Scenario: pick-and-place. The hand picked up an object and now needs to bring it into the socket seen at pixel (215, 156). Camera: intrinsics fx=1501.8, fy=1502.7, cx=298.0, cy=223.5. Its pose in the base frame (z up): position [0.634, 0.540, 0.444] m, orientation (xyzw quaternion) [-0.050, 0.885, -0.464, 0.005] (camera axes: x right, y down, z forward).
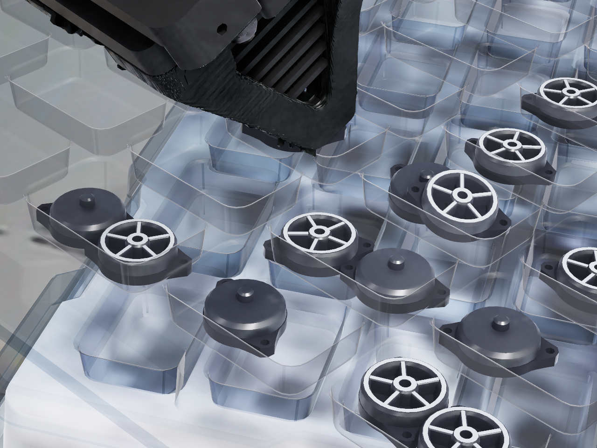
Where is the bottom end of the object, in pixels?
(293, 132)
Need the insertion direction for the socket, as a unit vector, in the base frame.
[0.00, 0.00, -1.00]
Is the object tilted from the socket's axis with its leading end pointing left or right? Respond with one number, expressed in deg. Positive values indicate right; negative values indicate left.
-2
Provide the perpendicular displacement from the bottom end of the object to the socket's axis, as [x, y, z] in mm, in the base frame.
[18.8, 9.1, 0.0]
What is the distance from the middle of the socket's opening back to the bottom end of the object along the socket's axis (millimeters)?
3.2 mm
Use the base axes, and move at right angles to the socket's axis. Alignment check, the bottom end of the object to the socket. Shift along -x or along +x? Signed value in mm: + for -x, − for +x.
-18.8
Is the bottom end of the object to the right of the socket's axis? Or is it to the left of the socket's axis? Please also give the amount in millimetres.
right, 19.7 mm
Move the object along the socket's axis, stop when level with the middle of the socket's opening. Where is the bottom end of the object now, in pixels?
(292, 143)
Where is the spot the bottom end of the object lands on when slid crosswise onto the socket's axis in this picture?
(215, 145)
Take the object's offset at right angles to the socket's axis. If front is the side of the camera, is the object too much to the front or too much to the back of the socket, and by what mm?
Too much to the back, 7.1 mm.
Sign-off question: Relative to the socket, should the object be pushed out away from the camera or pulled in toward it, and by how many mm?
In toward the camera, 7.1 mm
